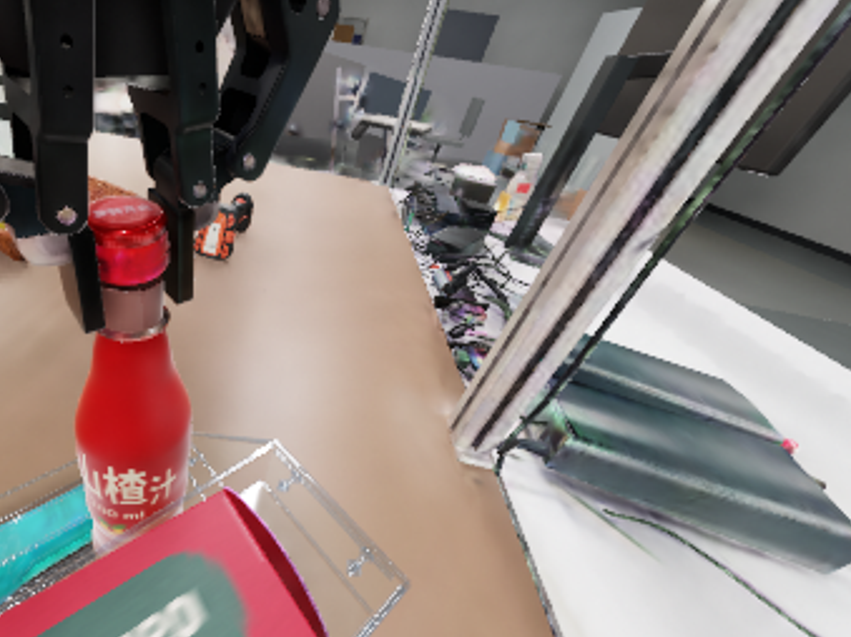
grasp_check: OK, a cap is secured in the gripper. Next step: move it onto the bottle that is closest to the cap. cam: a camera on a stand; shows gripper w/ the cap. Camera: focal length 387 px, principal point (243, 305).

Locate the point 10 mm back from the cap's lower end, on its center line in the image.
(125, 236)
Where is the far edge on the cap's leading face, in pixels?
(127, 240)
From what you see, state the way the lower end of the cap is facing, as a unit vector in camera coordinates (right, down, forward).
[-0.10, 0.77, 0.63]
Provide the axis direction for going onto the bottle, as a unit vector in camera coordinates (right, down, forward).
[-0.13, 0.83, 0.54]
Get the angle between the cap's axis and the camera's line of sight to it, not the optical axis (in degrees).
57
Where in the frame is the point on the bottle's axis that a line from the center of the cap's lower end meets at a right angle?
(129, 263)
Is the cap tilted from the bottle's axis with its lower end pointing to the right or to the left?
right
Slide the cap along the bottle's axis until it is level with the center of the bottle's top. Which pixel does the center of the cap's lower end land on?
(128, 272)
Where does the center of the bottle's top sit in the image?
(129, 274)
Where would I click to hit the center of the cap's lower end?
(127, 261)
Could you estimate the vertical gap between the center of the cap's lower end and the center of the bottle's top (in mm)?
4
